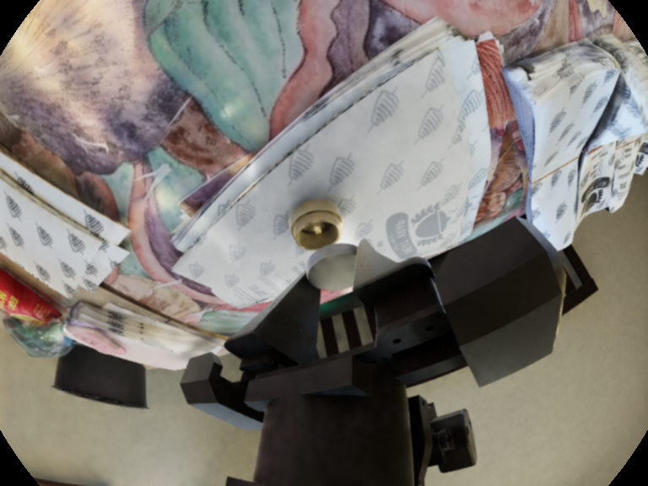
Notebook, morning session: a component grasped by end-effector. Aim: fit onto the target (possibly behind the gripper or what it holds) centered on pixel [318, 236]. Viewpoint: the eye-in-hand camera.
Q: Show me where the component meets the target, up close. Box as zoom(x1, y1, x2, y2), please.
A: zoom(270, 190, 390, 310)
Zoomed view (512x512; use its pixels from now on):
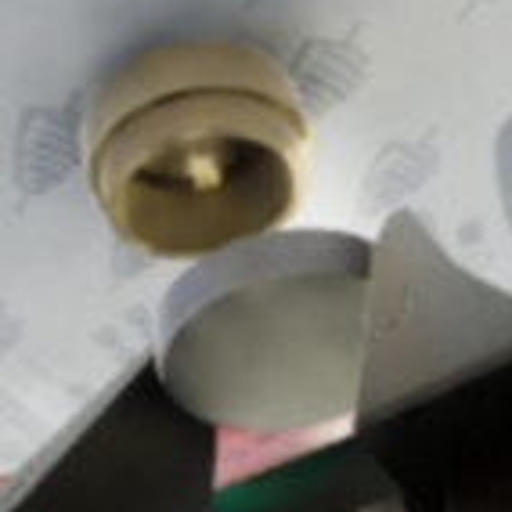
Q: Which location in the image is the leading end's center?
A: x=284, y=316
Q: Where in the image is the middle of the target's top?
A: x=207, y=198
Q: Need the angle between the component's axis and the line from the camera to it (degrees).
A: 52°
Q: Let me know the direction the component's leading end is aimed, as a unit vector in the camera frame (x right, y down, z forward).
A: [-0.12, -0.72, 0.68]
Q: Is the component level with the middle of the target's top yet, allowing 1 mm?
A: no
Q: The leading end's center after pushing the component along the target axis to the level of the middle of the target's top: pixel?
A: x=251, y=183
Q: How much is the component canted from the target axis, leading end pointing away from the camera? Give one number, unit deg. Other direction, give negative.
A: +6
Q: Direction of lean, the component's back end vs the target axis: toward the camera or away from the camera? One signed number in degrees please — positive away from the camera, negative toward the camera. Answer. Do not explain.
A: -6
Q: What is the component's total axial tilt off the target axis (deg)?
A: 6°
